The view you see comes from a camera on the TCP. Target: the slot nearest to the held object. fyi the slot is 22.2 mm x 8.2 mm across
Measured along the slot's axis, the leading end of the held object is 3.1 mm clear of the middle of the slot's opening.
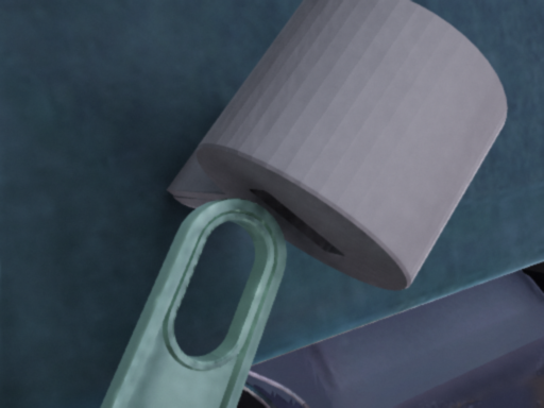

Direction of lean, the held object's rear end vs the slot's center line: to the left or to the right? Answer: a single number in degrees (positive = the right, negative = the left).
+12
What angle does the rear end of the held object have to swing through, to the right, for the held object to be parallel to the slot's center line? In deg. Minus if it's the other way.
-12
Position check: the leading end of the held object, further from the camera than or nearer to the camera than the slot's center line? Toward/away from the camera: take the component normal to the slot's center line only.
nearer
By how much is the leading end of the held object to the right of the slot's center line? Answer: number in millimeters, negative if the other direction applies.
-9.4
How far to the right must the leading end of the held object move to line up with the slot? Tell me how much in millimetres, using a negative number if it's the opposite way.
+9.4
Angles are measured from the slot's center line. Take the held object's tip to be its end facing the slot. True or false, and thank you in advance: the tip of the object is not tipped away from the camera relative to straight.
False
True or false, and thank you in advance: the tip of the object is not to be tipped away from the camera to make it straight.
True
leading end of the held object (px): (250, 203)
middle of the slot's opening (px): (297, 222)
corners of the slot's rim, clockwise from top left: (247, 188), (265, 190), (346, 256), (324, 251)
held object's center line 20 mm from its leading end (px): (209, 306)
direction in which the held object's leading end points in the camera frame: [0.35, -0.90, 0.25]
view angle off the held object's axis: 77°
